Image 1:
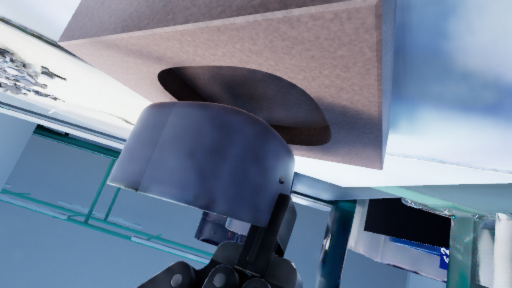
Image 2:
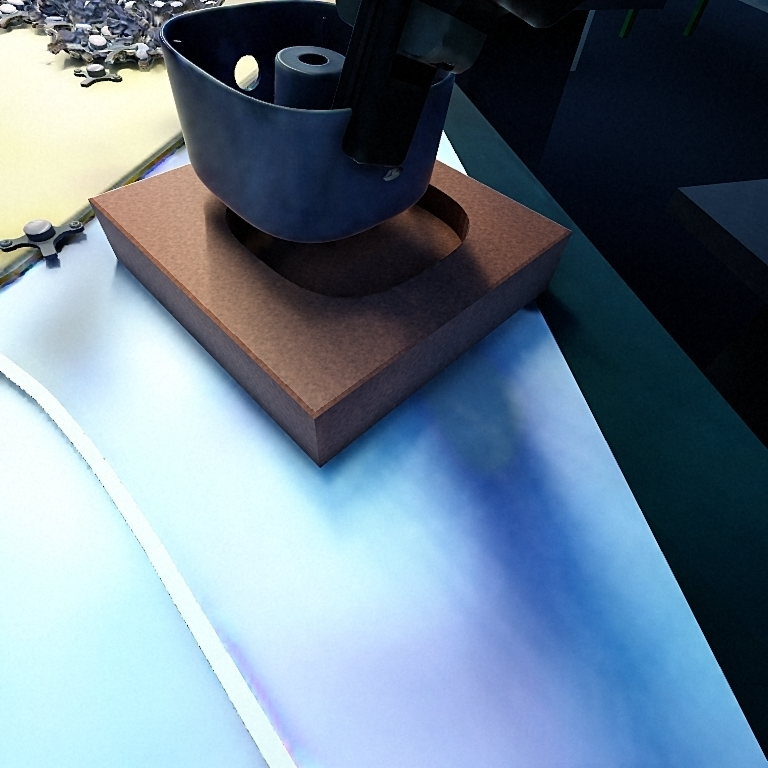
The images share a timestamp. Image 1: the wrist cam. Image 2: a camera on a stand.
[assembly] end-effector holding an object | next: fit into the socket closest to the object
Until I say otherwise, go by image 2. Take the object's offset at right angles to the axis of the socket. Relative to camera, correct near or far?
Near

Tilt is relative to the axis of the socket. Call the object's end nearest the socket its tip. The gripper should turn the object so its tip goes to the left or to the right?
So the tip goes to the right.

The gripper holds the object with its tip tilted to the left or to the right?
The tip is tilted to the left.

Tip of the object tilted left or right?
Left

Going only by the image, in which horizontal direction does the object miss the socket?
Leftward

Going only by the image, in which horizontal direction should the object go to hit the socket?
Rightward
